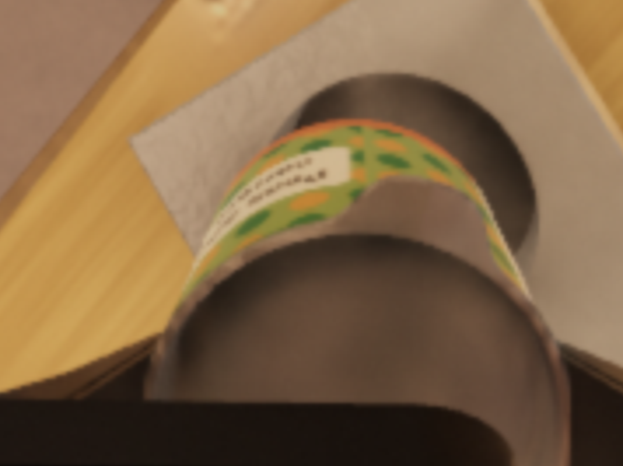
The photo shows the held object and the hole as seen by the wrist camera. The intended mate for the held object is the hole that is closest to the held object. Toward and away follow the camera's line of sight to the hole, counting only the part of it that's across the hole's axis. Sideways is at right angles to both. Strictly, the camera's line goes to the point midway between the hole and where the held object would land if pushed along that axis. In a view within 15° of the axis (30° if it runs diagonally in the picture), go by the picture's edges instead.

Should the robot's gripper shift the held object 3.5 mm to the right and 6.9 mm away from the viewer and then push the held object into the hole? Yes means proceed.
No. That move goes the wrong way. Swing the held object's back end 11.5° to the left, pivoting on its leading end. Shift the held object 3.5 mm to the right and 6.9 mm toward the viewer. Then guide it straight in.
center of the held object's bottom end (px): (353, 262)
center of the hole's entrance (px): (392, 215)
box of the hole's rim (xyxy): [255, 72, 539, 357]
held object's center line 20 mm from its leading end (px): (354, 311)
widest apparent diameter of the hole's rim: 293 px
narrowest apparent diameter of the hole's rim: 274 px
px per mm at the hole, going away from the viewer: 4.4
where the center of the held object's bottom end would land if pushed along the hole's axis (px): (366, 235)
